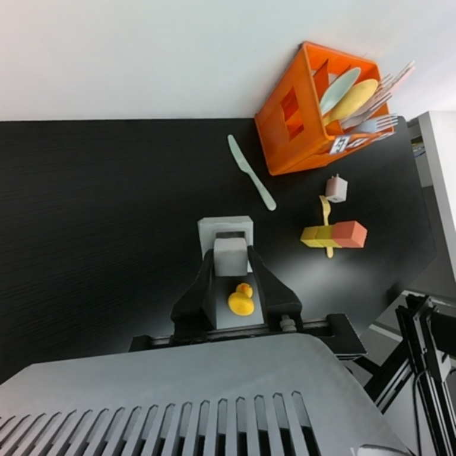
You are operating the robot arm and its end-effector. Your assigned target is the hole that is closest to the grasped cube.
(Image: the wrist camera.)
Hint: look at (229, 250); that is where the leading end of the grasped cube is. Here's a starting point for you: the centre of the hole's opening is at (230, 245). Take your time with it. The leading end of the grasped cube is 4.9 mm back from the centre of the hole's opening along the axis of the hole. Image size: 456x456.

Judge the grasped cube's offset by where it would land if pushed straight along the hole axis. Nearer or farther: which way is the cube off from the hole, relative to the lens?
Farther
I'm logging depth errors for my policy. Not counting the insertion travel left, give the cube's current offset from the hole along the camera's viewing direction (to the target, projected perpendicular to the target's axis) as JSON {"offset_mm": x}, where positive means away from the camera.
{"offset_mm": 3}
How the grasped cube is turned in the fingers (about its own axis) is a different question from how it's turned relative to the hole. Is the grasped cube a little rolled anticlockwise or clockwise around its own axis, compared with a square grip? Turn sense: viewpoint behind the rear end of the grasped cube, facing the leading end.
clockwise
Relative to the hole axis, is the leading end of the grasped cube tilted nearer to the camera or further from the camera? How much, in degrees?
nearer, 4.7 deg
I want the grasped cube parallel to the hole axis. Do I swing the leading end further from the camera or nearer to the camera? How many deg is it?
further, 4.7 deg
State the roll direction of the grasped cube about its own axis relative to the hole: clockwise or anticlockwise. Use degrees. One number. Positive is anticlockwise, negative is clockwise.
-1.0
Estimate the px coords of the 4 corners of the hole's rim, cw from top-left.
(214, 232), (246, 230), (246, 258), (216, 260)
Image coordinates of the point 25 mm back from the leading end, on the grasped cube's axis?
(230, 262)
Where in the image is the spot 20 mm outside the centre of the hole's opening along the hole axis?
(231, 253)
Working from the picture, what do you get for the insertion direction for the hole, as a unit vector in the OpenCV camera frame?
[-0.01, -0.28, 0.96]
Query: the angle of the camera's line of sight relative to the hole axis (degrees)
23.2 deg
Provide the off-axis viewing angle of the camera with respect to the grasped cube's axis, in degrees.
29.6 deg
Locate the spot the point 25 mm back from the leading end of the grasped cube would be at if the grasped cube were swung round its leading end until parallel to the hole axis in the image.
(230, 260)
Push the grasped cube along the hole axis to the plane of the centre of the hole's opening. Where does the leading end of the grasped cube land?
(229, 248)
